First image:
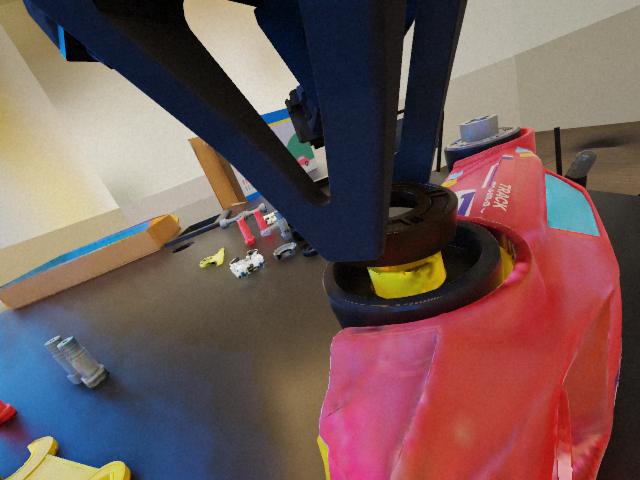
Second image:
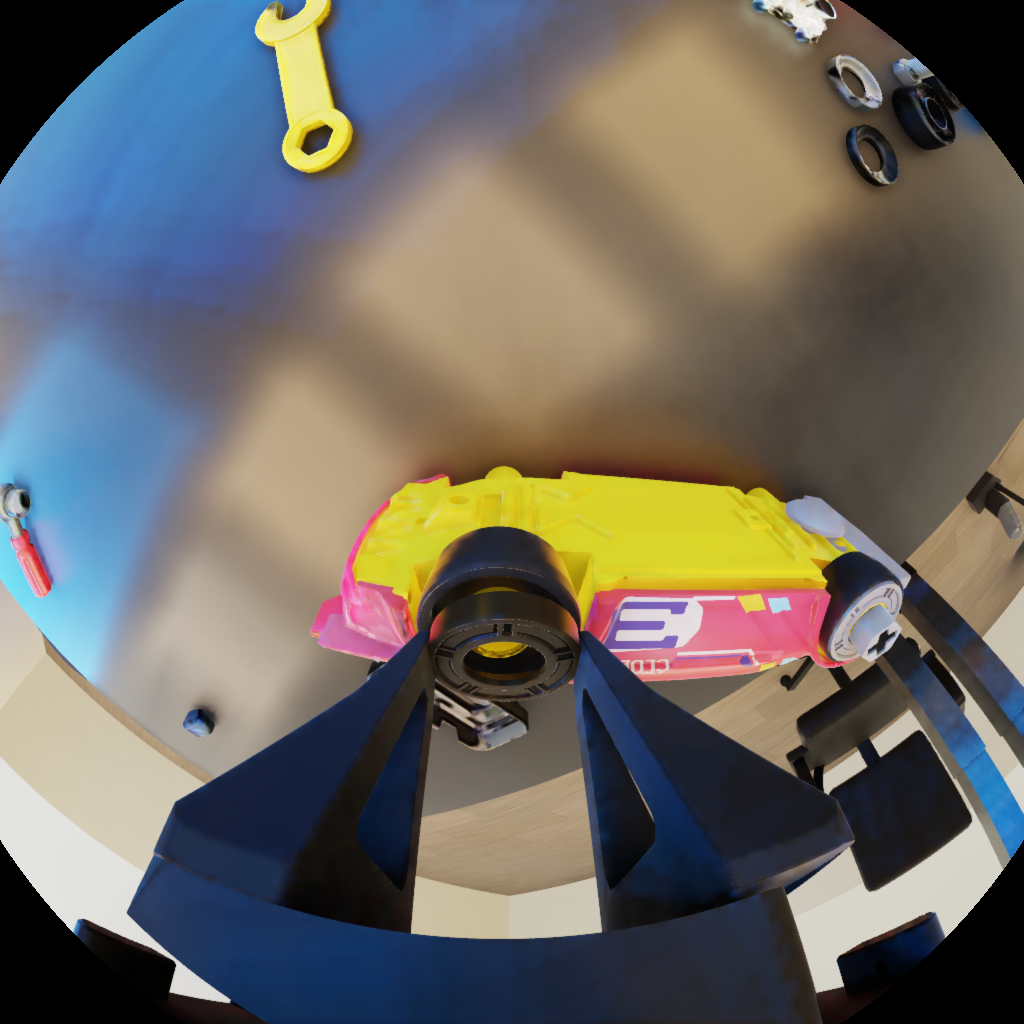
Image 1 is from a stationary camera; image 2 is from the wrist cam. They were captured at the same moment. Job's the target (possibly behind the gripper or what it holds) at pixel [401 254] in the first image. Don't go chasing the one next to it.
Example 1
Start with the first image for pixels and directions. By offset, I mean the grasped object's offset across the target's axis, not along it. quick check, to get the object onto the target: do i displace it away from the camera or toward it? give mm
toward the camera, 4.1 mm
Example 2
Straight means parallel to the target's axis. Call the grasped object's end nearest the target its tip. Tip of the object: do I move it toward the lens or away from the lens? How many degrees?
Toward the lens, 3°
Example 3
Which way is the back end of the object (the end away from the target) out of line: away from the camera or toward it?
Toward it
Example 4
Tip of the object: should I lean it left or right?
Right.
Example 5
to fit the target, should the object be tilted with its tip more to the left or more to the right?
right
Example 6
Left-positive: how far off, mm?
3.5 mm
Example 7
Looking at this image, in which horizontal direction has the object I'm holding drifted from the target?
To the left.
